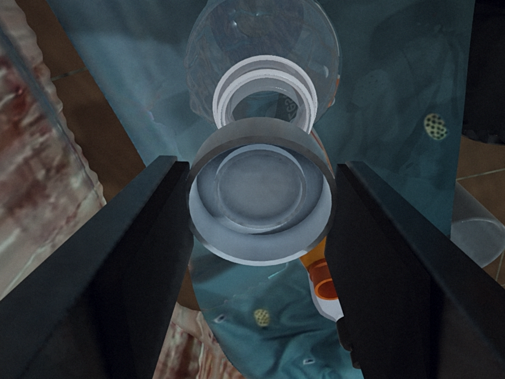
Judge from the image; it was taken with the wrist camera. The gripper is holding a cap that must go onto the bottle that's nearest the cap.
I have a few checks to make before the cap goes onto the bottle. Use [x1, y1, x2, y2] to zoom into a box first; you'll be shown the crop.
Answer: [130, 0, 420, 290]
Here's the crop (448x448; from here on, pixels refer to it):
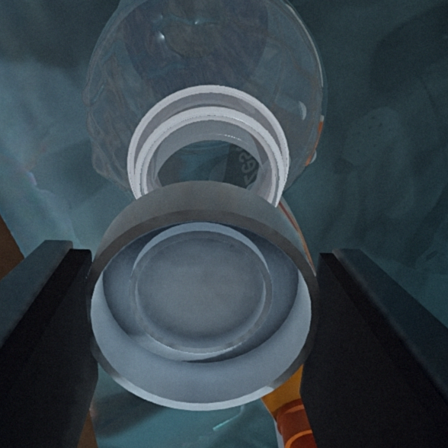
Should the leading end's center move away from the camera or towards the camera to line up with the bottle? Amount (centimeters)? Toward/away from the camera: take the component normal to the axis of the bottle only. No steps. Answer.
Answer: 0.28 cm away
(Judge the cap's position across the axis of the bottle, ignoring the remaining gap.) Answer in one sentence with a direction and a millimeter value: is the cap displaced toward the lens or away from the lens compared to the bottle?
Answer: It is displaced 2.8 mm toward the lens.
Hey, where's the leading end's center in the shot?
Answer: [200, 280]
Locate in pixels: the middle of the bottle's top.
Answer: [210, 196]
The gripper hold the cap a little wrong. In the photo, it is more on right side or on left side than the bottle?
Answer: Left side
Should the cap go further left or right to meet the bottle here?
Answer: right
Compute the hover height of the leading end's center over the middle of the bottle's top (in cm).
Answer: 3.62
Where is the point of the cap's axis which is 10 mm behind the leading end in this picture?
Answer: [200, 314]
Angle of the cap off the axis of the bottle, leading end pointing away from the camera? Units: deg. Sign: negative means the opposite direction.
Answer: 6
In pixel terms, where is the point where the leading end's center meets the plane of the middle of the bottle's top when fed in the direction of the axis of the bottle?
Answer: [196, 185]
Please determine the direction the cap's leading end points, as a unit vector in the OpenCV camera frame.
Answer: [0.01, -0.51, 0.86]
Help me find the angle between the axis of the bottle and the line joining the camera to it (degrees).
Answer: 26
